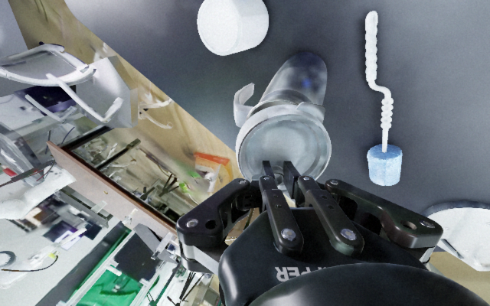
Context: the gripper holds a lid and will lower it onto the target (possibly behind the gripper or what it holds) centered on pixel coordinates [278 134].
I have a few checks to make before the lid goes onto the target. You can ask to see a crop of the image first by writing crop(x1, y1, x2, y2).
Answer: crop(200, 60, 360, 220)
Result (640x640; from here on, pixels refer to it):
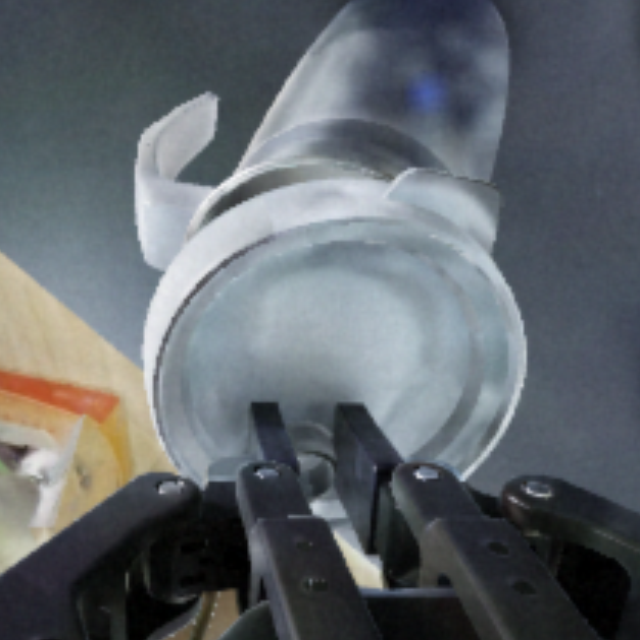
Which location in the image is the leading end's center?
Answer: (320, 355)
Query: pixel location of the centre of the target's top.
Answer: (313, 298)
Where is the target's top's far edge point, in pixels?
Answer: (275, 397)
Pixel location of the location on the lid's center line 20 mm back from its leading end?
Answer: (335, 394)
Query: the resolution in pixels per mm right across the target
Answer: 3.5
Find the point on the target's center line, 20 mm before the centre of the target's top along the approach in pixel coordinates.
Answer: (296, 337)
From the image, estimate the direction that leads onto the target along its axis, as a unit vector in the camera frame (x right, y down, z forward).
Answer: [0.36, -0.61, 0.71]
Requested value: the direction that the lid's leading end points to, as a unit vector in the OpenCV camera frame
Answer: [0.01, -0.49, 0.87]
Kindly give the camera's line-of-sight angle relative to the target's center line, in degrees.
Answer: 34.3°
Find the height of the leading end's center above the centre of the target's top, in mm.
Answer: 21 mm
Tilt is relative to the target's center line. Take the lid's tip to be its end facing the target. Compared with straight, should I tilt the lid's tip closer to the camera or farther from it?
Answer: Closer to the camera.
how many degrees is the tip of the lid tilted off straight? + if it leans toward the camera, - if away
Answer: -15.3°
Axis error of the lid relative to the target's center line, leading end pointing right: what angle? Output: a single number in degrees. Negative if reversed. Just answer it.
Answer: -18.3
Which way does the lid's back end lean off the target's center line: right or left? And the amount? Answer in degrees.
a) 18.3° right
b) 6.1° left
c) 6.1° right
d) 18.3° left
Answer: a
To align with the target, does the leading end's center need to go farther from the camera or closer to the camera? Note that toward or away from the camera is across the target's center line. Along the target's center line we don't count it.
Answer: closer
